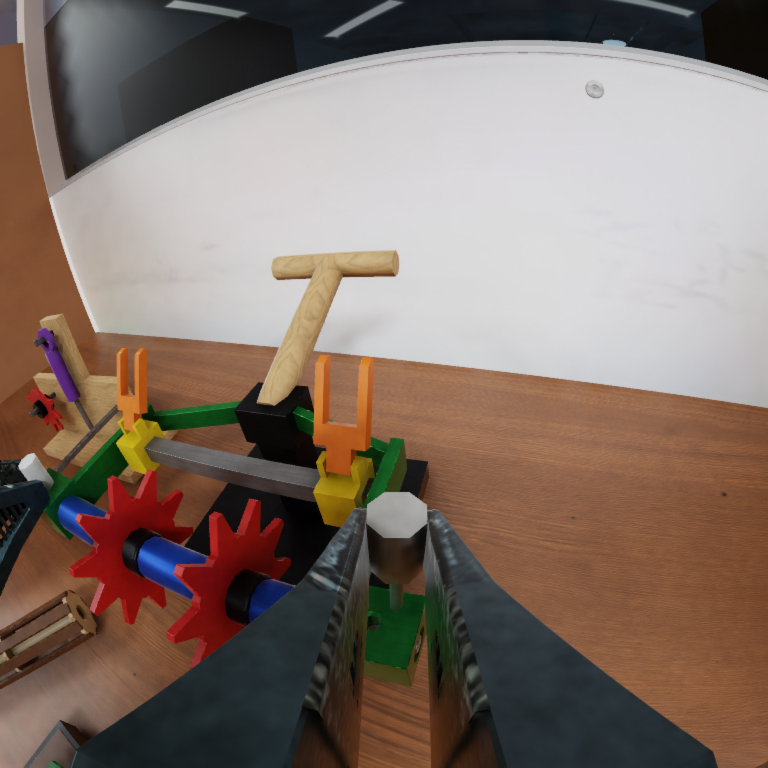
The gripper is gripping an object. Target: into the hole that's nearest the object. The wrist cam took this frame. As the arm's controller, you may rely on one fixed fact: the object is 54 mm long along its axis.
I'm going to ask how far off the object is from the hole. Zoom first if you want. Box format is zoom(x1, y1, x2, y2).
zoom(350, 530, 490, 670)
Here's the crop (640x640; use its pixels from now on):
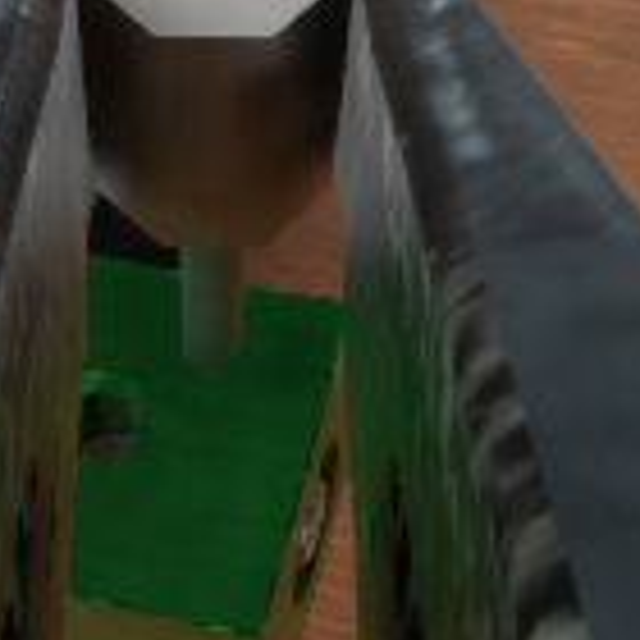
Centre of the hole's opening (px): x=96, y=420
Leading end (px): x=212, y=364
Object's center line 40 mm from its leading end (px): x=213, y=75
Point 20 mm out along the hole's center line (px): x=55, y=310
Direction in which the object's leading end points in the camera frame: [0.02, 0.84, 0.55]
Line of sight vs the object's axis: 24°
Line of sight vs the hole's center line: 23°
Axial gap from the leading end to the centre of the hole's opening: 2.3 mm
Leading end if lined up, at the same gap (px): x=92, y=409
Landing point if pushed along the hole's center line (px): x=215, y=376
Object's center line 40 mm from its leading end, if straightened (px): x=153, y=87
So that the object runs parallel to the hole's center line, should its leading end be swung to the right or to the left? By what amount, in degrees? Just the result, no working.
Right, 5°
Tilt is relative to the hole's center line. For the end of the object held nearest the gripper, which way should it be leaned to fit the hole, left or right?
left
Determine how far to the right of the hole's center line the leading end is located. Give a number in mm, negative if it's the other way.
+9.3
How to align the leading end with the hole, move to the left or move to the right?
Left
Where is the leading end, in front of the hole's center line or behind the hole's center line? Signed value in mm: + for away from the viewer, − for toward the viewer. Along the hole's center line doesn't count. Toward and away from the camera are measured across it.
+1.0
